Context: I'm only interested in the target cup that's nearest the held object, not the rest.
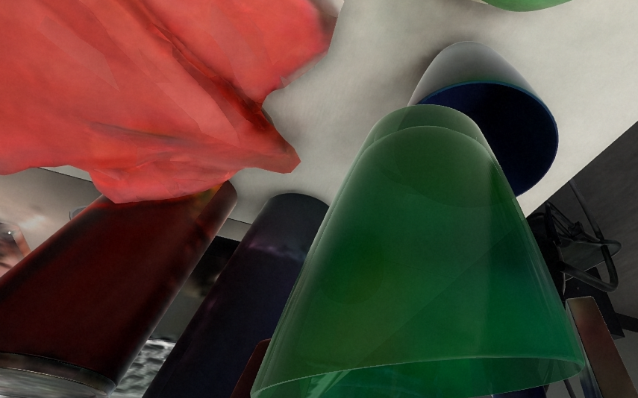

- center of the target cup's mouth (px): (476, 153)
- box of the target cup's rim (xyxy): [397, 83, 555, 204]
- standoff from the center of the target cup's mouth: 8.0 mm
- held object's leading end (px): (426, 148)
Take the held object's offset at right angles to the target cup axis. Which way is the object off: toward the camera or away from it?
Toward the camera, 11.1 mm.
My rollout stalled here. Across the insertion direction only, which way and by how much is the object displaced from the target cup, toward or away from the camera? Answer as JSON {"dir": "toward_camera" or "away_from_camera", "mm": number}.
{"dir": "toward_camera", "mm": 11.1}
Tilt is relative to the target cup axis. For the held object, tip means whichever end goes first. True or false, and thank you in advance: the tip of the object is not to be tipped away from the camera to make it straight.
False
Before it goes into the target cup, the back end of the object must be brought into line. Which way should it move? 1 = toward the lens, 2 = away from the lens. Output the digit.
1
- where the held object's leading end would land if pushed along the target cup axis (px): (426, 137)
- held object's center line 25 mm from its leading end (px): (427, 196)
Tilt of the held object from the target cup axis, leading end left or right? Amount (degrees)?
left, 3°
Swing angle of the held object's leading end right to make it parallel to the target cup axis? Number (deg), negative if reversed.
3
